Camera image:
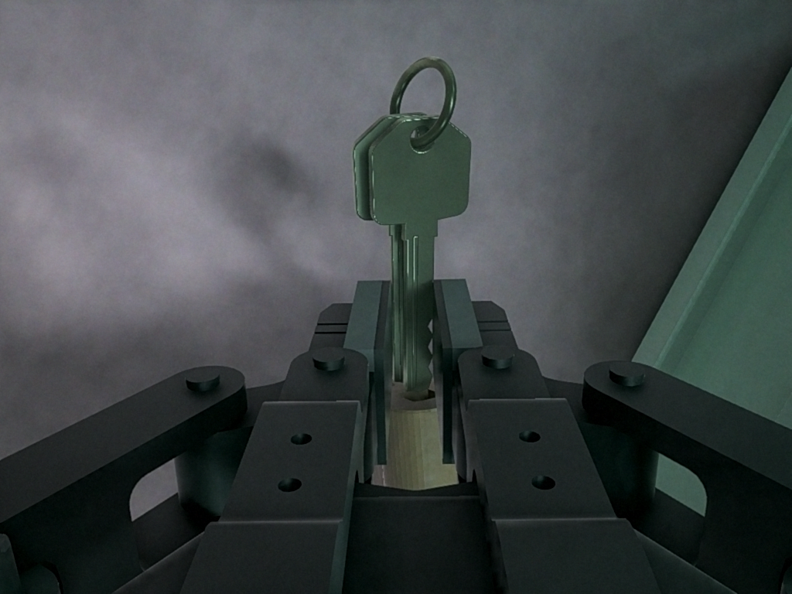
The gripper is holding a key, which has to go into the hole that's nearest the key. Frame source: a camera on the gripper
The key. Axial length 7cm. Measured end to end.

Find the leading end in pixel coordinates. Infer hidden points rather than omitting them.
[411, 386]
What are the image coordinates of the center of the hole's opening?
[419, 394]
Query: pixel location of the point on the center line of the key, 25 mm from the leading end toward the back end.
[410, 284]
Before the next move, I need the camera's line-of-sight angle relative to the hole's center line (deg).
70 degrees
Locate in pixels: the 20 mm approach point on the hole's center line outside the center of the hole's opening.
[413, 307]
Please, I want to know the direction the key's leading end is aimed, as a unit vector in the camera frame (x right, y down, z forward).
[0.01, 0.89, 0.45]
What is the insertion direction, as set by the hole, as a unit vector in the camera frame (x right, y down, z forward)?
[0.08, 0.97, 0.22]
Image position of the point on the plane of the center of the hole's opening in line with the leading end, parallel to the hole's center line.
[411, 395]
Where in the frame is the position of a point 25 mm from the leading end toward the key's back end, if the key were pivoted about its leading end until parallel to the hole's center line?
[402, 275]
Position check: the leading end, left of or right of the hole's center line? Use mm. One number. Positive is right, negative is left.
-1.8
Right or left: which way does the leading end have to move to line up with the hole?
right
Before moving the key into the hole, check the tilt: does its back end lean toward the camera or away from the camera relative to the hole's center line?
toward
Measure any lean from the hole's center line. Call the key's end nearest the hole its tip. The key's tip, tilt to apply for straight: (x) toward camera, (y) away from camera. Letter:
x
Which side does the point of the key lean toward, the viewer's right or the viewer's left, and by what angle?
The viewer's left, 4°
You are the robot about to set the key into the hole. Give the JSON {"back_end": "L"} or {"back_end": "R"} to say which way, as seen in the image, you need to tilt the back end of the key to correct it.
{"back_end": "L"}
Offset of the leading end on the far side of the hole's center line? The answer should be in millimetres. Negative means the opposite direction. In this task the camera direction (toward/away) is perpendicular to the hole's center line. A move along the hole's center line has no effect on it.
0.1
